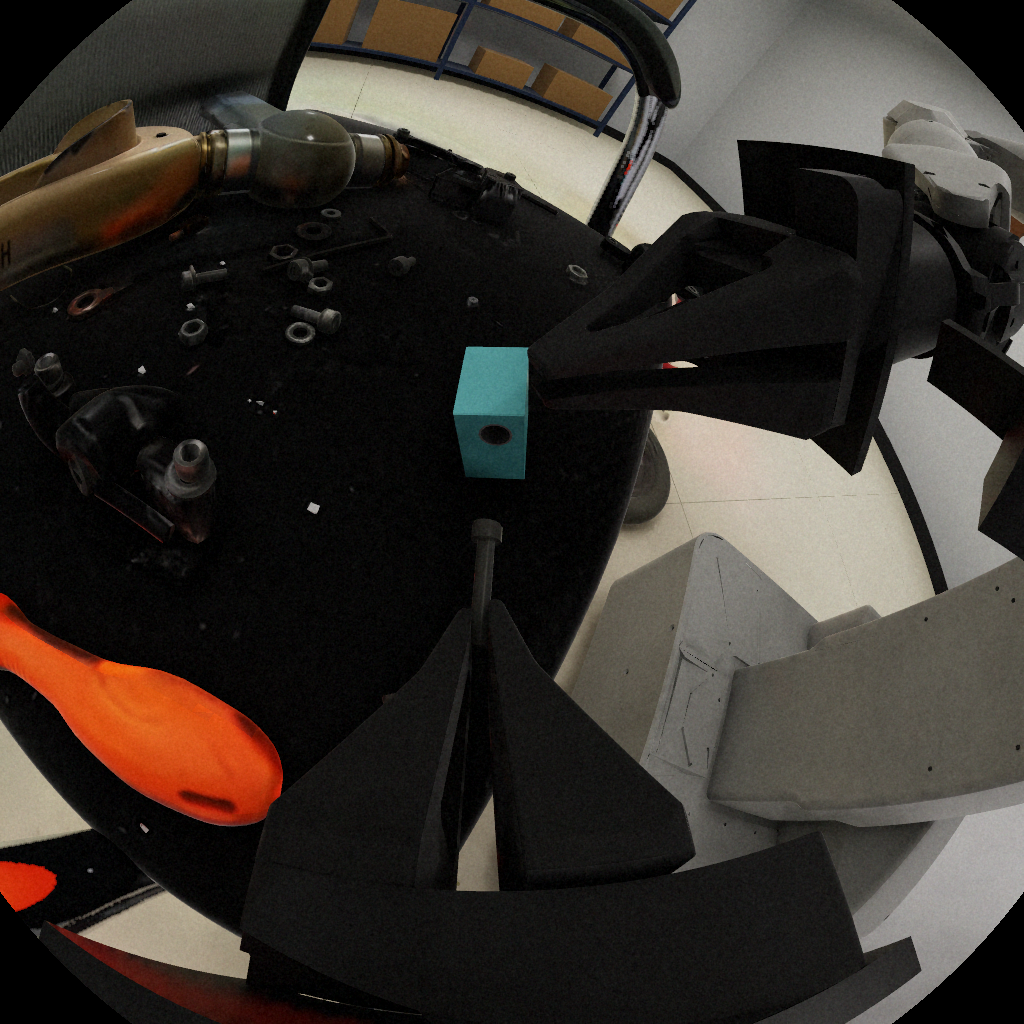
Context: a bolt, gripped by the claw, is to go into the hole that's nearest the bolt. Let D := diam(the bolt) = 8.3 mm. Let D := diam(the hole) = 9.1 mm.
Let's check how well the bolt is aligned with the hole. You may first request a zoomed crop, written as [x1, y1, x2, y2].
[360, 340, 700, 680]
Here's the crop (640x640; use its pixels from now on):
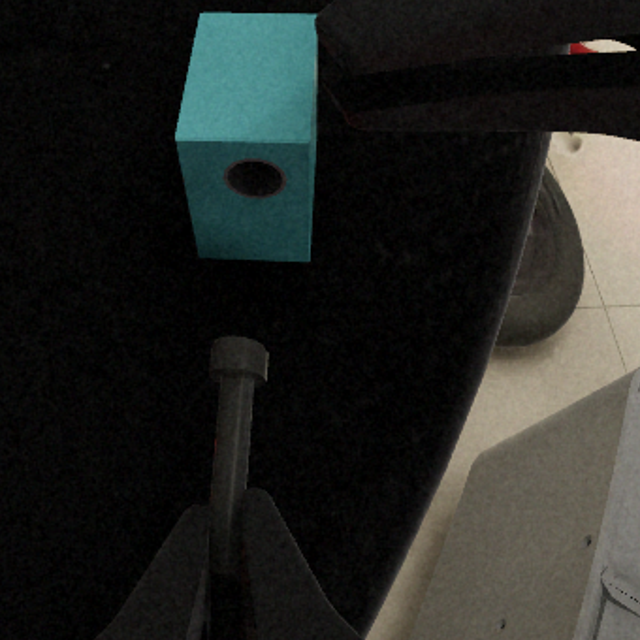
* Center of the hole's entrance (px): [254, 179]
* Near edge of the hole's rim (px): [256, 161]
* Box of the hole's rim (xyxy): [227, 161, 283, 196]
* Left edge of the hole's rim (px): [227, 176]
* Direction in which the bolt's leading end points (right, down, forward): [0.07, -0.91, 0.41]
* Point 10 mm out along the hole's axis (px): [249, 228]
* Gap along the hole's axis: 30.4 mm
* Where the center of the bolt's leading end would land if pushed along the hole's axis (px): [257, 180]
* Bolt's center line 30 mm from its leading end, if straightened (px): [221, 549]
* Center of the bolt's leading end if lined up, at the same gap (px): [237, 344]
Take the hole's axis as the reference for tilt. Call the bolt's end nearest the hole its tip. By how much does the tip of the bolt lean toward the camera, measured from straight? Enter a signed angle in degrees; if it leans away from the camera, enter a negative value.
5°
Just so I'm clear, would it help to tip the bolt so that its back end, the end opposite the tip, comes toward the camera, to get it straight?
Yes
